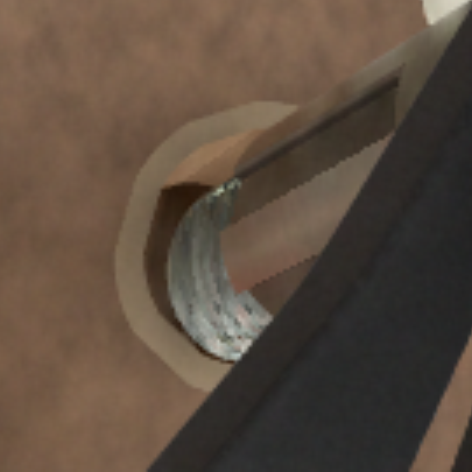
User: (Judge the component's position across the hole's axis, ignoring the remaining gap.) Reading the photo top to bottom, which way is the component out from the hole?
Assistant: Toward the bottom
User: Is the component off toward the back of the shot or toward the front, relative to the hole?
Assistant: Toward the front
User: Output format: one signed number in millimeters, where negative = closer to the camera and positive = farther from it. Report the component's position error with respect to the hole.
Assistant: -2.9
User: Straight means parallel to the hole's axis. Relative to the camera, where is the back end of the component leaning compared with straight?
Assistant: Away from the camera
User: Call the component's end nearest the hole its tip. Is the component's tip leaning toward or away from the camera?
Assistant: It's leaning toward the camera.
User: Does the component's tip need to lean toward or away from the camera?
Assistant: It needs to lean away from the camera.
